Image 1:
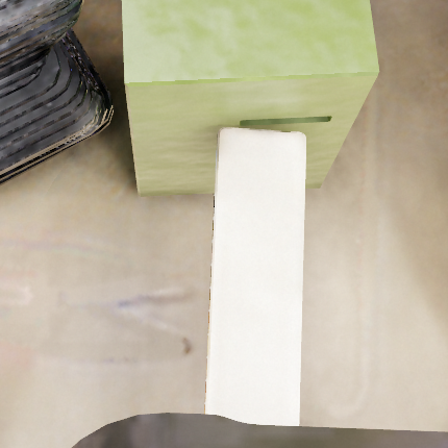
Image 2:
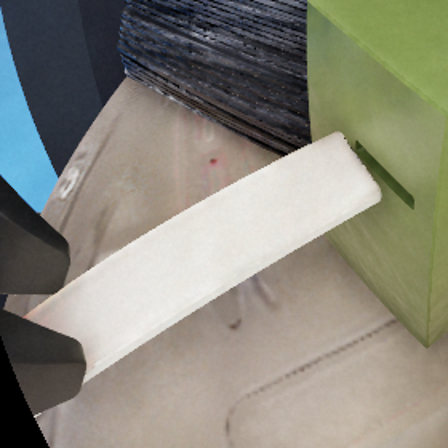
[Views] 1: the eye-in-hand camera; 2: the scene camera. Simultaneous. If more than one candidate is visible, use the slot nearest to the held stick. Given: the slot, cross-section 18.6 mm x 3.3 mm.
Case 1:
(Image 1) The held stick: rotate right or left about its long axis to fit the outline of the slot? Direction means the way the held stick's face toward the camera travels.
Left
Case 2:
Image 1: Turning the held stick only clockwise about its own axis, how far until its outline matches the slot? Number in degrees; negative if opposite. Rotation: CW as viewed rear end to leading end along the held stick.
-3
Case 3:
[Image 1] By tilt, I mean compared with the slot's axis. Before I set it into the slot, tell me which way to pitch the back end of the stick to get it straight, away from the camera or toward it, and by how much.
Toward the camera by 8°
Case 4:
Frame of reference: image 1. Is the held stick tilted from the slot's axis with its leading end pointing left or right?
Right
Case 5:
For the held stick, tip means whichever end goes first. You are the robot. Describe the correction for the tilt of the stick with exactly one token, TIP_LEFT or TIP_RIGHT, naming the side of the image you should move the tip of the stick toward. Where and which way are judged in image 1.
TIP_LEFT
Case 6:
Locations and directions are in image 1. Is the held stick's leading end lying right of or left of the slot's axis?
Left
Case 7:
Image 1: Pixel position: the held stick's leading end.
x=261, y=130
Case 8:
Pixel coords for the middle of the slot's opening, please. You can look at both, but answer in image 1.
x=285, y=121
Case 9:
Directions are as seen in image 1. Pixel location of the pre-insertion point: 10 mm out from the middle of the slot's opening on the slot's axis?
x=290, y=168
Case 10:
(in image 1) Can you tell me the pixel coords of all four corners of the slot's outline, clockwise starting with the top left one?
x=240, y=120, x=332, y=115, x=330, y=121, x=238, y=125
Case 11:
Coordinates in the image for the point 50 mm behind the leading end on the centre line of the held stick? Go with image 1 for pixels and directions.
x=253, y=386
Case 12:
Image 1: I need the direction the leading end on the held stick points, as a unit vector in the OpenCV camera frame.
[0.05, -0.98, 0.20]
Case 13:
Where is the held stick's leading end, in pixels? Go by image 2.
x=360, y=162
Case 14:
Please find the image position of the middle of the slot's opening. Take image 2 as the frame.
x=382, y=173
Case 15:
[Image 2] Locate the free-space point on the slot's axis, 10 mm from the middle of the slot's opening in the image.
x=336, y=196
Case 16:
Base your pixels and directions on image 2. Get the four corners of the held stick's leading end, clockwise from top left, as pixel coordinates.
x=339, y=128, x=383, y=190, x=384, y=199, x=341, y=137
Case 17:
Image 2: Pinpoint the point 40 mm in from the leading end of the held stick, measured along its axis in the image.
x=176, y=265
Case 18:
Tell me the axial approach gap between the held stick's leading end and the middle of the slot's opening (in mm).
1.7 mm
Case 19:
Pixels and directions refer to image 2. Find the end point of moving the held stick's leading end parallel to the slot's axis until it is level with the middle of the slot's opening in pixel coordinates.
x=367, y=159
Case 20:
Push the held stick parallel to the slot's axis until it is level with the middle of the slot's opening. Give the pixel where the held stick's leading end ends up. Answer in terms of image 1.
x=261, y=122
